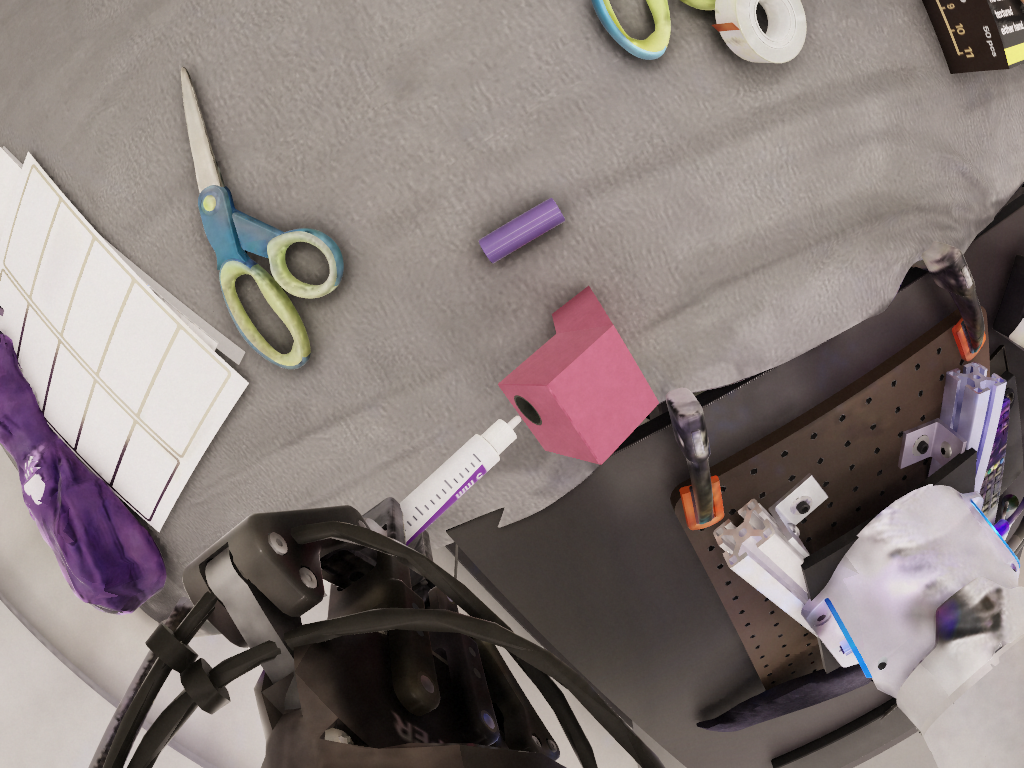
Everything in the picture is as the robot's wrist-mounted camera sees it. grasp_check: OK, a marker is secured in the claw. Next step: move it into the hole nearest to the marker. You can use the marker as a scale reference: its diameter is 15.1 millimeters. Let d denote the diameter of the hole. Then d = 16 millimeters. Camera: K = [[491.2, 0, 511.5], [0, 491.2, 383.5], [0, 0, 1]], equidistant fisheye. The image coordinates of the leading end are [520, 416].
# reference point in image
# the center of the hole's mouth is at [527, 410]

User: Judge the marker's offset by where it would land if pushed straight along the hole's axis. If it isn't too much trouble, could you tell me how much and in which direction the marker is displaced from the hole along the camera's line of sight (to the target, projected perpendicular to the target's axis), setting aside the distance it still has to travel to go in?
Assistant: 9.8 mm toward the camera
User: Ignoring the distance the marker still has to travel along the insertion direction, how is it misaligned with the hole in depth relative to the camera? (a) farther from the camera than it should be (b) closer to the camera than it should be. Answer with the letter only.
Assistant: b
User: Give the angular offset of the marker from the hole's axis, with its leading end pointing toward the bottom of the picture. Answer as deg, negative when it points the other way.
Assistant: -1
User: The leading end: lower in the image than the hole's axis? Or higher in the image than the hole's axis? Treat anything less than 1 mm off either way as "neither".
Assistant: neither
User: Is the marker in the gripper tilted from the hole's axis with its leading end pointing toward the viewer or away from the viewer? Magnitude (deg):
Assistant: 1° toward
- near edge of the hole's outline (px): [532, 406]
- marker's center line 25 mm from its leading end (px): [478, 455]
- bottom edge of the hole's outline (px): [539, 423]
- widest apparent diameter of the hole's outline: 34 px
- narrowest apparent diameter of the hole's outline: 11 px
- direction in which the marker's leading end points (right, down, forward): [0.70, -0.64, 0.31]
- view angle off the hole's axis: 71°
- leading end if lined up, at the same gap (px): [515, 421]
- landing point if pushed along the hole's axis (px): [532, 405]
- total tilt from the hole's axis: 2°
